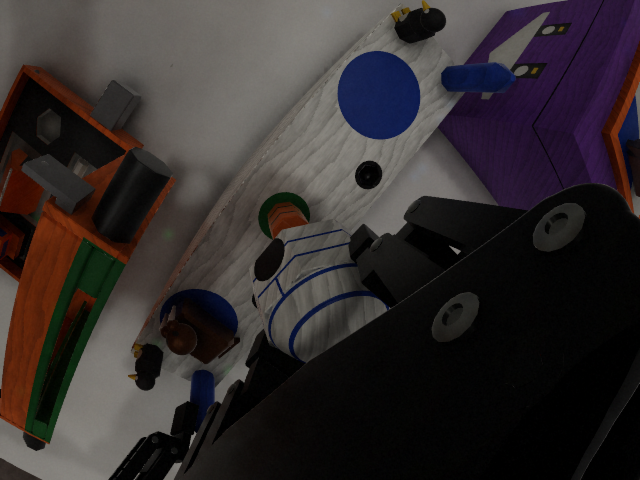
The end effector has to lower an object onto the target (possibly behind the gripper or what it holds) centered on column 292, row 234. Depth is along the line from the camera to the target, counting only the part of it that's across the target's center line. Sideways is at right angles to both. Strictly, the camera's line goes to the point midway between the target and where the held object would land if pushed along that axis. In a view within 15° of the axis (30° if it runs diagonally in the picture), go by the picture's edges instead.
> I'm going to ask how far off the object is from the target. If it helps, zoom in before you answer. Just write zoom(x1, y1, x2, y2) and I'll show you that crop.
zoom(190, 150, 400, 360)
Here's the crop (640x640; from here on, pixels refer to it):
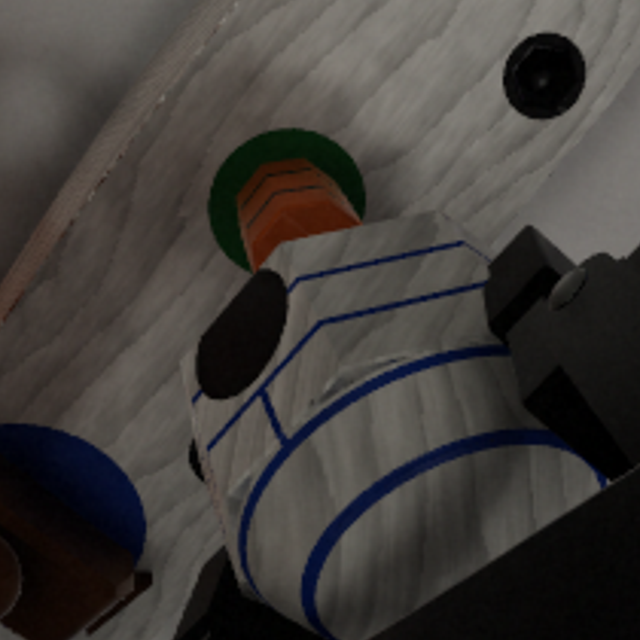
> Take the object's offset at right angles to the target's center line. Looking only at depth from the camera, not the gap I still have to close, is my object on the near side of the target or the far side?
It's on the far side.
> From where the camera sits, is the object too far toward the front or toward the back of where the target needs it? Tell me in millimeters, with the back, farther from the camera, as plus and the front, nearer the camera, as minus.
+3 mm
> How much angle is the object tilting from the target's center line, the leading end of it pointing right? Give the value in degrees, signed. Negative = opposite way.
-2
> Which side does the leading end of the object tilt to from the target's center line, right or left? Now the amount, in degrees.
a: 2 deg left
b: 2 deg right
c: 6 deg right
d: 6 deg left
a
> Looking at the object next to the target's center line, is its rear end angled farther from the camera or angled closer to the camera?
Farther
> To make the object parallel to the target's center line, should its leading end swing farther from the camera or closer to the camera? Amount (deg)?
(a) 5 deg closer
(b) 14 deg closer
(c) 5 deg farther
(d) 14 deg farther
d
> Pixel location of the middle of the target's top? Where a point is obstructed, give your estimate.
(311, 257)
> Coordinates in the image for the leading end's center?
(365, 374)
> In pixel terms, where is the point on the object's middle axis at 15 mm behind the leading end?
(417, 472)
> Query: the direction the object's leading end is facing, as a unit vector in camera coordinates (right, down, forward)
[-0.35, -0.55, 0.76]
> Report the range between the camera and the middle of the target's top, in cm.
12.8 cm
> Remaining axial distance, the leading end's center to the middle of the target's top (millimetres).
28 mm
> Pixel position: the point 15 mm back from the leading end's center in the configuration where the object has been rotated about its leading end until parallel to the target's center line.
(401, 449)
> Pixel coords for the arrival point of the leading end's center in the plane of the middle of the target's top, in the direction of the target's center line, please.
(319, 274)
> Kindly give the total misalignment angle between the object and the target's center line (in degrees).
14
